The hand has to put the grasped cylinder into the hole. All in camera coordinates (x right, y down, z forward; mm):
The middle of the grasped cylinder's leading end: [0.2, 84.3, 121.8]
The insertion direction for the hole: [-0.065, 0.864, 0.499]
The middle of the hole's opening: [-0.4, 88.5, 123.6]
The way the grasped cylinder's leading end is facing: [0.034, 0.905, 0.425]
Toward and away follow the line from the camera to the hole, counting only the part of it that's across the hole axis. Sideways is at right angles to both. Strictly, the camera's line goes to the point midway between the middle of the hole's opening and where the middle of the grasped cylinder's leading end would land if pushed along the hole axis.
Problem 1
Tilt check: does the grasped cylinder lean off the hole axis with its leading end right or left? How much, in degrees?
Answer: right, 6°
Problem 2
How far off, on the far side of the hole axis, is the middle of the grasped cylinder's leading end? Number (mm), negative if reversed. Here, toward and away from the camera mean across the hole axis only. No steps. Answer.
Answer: 1
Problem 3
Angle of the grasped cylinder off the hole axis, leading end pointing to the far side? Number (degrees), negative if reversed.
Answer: -4
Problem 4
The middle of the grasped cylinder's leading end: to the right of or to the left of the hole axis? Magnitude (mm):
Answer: 0 mm
